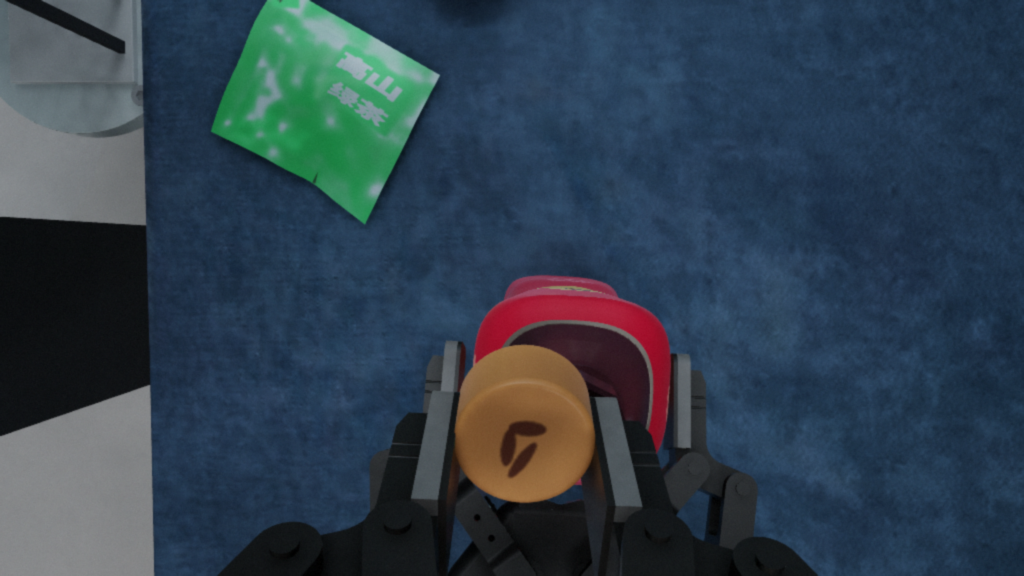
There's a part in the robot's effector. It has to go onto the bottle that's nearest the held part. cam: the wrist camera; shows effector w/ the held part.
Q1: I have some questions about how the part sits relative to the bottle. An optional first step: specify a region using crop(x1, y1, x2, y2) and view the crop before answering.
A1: crop(340, 256, 660, 576)
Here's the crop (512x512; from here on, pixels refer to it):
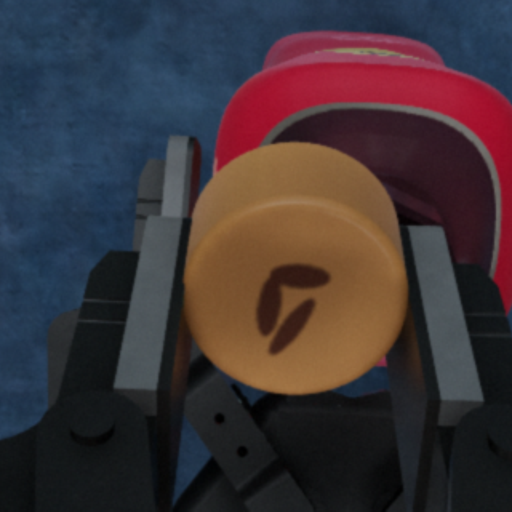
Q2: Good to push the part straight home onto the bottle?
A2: Not yet. Swing the part's back end 16° toward the top of the picture, pivoting on its leading end. Move the part 13.3 mm to the right and 8.6 mm toward the bottom of the picture. Then guide it straight on.
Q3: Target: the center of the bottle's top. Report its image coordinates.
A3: x=381, y=277
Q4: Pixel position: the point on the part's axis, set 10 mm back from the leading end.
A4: x=294, y=271
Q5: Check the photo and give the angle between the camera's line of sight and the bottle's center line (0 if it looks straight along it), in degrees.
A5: 14
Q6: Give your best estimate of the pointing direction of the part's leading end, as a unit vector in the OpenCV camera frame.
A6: [0.01, -0.32, 0.95]
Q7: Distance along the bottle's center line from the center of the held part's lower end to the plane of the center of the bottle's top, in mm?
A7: Can't tell exactly when looking along the axis: probably 0 to 15 mm. A side view would settle it.
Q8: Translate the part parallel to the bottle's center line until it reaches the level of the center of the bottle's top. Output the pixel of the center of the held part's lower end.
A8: x=296, y=222
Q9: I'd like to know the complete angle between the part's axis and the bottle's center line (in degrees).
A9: 16
